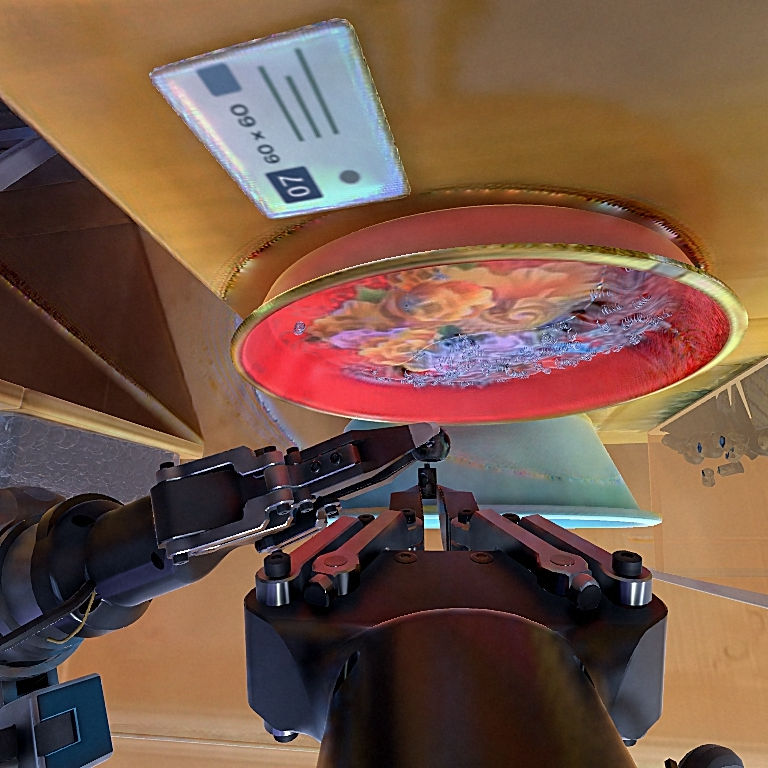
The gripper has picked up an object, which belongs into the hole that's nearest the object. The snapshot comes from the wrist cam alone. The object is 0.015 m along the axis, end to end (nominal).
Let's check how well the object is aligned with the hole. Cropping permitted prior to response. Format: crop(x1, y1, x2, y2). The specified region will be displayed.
crop(390, 440, 490, 540)
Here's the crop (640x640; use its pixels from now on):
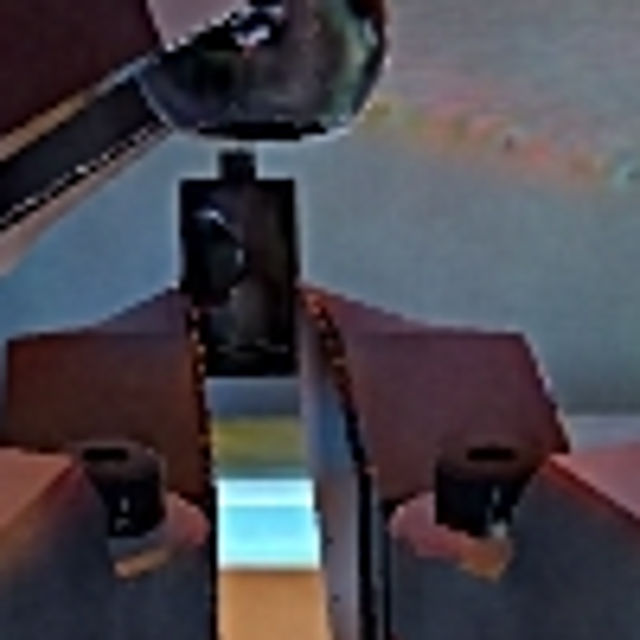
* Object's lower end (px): [236, 150]
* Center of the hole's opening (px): [261, 130]
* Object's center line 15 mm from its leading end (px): [243, 370]
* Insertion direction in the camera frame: [0.00, -0.96, 0.29]
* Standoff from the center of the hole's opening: 1 mm
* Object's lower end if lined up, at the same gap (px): [261, 145]
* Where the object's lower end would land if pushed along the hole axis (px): [236, 135]
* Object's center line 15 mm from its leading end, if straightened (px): [242, 370]
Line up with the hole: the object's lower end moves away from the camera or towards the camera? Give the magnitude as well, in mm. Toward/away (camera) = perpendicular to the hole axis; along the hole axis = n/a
Hard to tell from this view: probably between 8 mm towards and 5 mm away. I'd look again from closer, or from another side.
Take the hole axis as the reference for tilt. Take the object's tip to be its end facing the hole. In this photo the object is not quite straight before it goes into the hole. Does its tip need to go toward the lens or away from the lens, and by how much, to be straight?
Away from the lens, 5°
